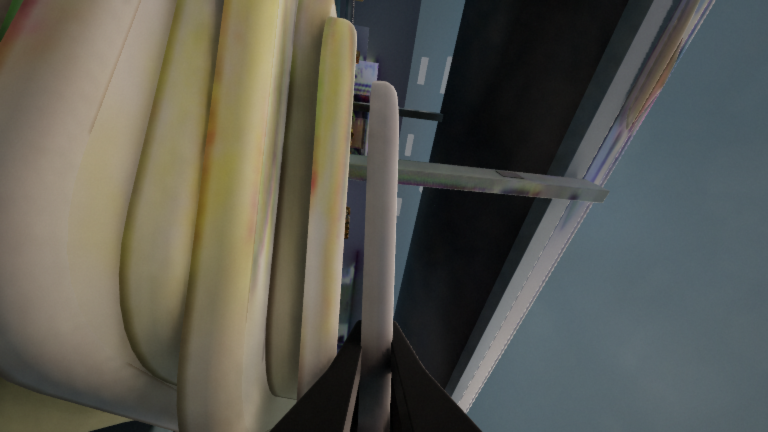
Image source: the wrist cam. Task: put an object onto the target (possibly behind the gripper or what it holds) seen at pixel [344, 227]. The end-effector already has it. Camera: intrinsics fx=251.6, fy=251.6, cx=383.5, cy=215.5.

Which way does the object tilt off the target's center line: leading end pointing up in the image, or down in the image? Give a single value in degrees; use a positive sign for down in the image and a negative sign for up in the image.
1
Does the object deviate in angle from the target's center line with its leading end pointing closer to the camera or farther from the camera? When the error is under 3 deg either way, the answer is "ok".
Farther
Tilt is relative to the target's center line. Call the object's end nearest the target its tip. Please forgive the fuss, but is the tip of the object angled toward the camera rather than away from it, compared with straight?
No
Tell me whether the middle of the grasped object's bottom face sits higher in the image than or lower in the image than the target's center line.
Lower
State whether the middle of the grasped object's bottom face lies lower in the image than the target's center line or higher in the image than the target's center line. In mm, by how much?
18.8 mm lower
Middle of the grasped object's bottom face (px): (370, 252)
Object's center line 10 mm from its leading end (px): (383, 253)
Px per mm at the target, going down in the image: 1.3
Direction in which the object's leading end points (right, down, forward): [-1.00, -0.03, -0.03]
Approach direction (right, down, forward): [-0.99, -0.06, -0.16]
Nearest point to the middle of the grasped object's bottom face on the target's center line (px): (373, 228)
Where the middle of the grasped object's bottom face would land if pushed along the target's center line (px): (342, 251)
